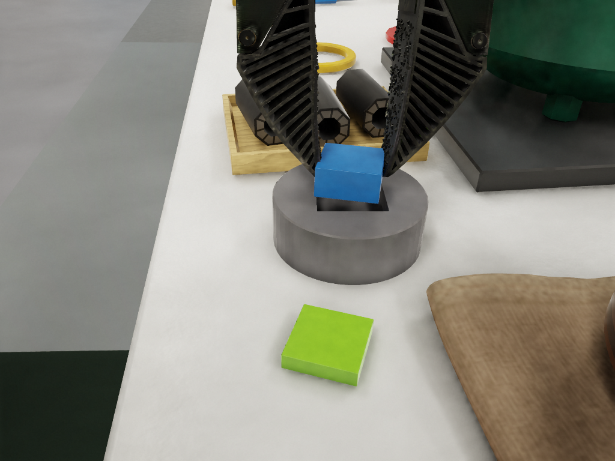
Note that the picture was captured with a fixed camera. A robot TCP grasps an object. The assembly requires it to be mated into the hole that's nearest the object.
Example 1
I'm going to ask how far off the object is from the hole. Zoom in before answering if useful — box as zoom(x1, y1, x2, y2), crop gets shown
zoom(280, 110, 430, 260)
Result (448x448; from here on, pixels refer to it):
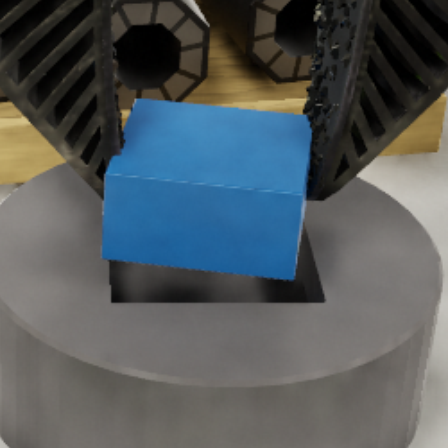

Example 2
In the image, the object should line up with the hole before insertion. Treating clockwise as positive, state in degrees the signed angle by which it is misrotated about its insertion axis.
+12°

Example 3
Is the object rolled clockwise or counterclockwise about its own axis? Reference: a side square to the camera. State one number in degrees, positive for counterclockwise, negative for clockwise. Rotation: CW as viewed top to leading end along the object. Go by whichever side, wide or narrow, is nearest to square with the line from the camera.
-5

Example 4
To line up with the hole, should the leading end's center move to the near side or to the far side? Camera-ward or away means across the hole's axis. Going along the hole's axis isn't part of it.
far side

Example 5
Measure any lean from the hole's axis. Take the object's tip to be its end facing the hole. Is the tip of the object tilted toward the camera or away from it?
toward

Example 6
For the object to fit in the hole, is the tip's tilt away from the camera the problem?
No
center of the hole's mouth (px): (209, 247)
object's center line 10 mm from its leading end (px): (213, 157)
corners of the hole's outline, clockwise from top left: (103, 196), (297, 196), (326, 302), (111, 303)
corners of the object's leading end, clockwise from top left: (131, 179), (307, 197), (293, 282), (100, 260)
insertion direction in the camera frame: [-0.02, 0.82, 0.58]
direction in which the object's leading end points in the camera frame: [-0.03, 0.85, 0.53]
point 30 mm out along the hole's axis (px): (224, 34)
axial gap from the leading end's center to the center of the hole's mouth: 3.8 mm
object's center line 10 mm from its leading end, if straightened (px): (212, 159)
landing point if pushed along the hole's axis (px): (206, 253)
